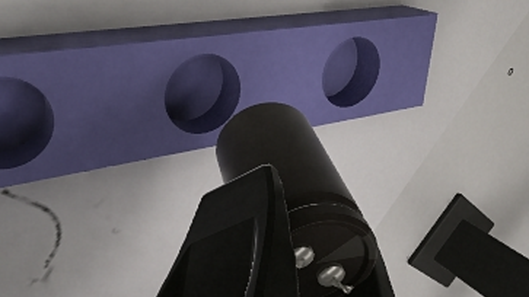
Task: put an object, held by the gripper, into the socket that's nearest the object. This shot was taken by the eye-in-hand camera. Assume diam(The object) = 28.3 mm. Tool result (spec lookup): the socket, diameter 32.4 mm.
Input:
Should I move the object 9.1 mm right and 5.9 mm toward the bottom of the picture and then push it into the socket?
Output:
Not yet. Tilt the object's tail end 17° right and 9° toward the top of the picture, pivoting on its leading end. Then make that move, and slide it straight in.
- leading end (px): [263, 143]
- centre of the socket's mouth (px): [203, 94]
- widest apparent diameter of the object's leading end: 99 px
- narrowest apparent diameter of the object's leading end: 80 px
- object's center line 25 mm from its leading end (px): [286, 197]
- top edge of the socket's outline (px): [202, 54]
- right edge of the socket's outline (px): [240, 88]
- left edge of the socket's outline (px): [164, 101]
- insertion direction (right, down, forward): [-0.48, -0.37, 0.80]
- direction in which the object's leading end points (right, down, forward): [-0.20, -0.54, 0.82]
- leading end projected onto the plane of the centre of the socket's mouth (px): [181, 83]
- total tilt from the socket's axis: 19°
